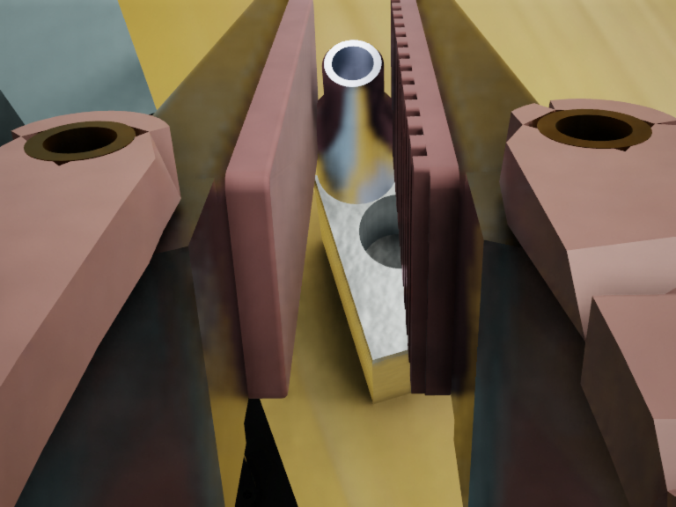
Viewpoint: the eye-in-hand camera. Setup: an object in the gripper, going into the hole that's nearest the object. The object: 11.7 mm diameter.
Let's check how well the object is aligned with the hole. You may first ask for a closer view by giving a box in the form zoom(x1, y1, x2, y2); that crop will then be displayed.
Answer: zoom(190, 40, 530, 380)
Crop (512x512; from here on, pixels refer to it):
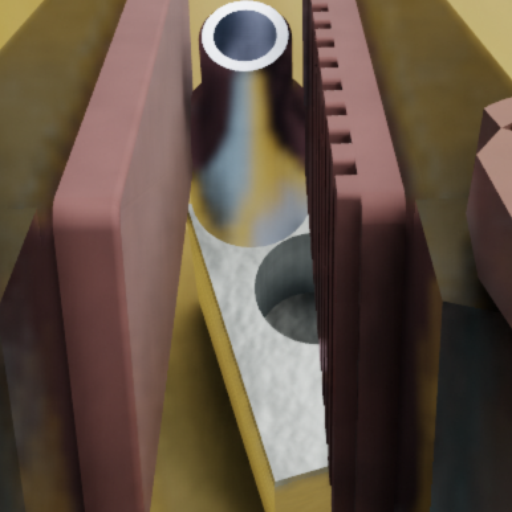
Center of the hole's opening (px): [317, 287]
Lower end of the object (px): [251, 196]
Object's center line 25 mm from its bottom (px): [245, 35]
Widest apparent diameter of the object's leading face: 121 px
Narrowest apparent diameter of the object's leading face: 104 px
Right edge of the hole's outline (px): [380, 287]
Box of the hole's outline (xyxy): [254, 232, 379, 344]
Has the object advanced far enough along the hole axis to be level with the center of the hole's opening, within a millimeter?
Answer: No
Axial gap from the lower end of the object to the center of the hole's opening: 1.74 cm
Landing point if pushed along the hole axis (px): [255, 277]
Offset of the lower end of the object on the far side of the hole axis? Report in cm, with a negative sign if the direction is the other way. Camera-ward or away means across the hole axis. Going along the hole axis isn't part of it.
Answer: +0.12
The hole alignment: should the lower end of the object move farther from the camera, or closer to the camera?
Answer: Closer
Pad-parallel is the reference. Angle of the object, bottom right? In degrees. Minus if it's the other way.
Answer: 0
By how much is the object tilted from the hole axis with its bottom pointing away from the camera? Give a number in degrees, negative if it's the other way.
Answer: +1
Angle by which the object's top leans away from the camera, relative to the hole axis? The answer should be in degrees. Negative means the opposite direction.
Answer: -1
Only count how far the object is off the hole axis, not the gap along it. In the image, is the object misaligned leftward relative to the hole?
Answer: Yes
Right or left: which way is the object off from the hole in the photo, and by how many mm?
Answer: Left, 6.7 mm
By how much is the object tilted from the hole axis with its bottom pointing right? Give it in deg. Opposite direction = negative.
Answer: 0
